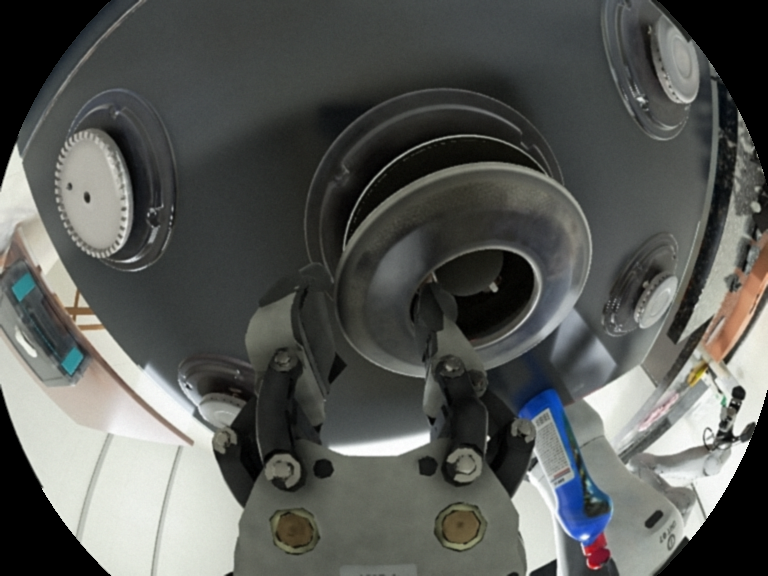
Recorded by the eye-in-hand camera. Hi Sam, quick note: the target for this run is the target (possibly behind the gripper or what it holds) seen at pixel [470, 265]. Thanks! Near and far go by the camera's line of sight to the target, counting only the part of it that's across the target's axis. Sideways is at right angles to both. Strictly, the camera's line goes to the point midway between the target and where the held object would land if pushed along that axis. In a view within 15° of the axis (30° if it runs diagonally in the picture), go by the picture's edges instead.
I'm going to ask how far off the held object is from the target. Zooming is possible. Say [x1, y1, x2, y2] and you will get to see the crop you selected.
[260, 80, 610, 430]
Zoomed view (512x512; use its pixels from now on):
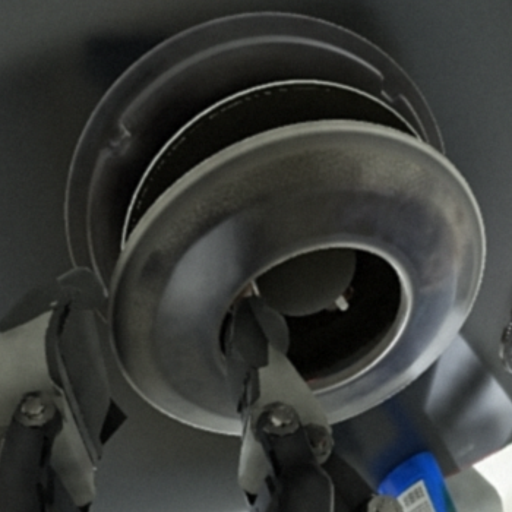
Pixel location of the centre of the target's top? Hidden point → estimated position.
(307, 272)
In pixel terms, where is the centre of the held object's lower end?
(314, 323)
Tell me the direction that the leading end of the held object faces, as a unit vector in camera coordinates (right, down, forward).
[-0.05, -0.65, 0.76]
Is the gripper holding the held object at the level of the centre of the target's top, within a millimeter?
no
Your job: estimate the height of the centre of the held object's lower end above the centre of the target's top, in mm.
20.3 mm
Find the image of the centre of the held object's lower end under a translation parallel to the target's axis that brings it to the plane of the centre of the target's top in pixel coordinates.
(295, 290)
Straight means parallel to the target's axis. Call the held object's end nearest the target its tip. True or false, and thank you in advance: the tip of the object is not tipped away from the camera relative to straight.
True
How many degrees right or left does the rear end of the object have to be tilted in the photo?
5° right.
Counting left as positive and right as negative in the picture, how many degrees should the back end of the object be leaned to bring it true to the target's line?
-5°
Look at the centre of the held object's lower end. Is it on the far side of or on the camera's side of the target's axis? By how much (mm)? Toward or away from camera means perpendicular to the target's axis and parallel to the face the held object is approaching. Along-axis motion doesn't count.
far side, 4.5 mm
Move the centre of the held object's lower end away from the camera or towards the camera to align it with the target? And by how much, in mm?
towards, 4.5 mm
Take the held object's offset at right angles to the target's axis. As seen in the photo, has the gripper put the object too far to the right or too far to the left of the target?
It has put it too far to the left.
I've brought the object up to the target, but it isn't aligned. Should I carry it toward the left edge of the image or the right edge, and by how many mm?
The right edge, 7.6 mm
